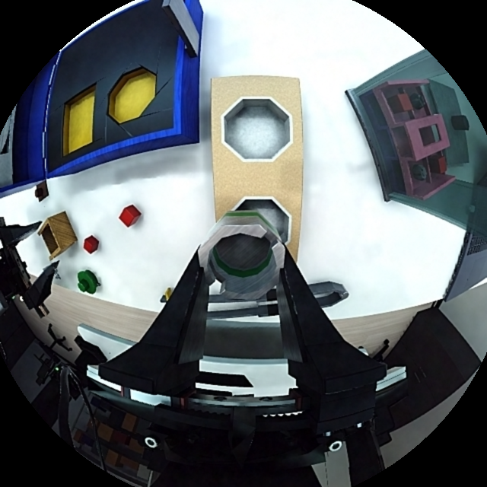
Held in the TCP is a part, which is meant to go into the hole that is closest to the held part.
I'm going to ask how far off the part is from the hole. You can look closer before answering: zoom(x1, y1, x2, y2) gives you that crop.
zoom(160, 160, 340, 340)
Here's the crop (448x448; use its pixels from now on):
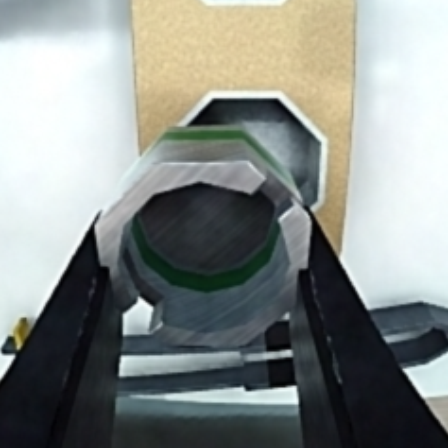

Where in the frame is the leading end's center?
(207,205)

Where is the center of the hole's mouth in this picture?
(245,172)

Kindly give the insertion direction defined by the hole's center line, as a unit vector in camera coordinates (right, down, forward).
[0.03, -0.39, 0.92]

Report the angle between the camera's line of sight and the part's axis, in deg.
23 deg

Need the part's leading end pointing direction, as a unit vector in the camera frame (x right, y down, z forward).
[0.02, -0.39, 0.92]

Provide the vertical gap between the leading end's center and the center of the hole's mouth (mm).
18.0 mm

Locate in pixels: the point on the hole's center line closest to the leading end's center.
(248,195)

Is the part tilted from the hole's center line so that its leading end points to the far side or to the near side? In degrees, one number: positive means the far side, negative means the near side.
0

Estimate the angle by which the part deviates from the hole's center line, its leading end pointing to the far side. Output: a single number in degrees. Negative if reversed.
0

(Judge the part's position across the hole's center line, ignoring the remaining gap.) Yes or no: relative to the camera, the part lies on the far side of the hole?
Yes

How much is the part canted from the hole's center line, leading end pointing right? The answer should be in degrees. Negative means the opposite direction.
0
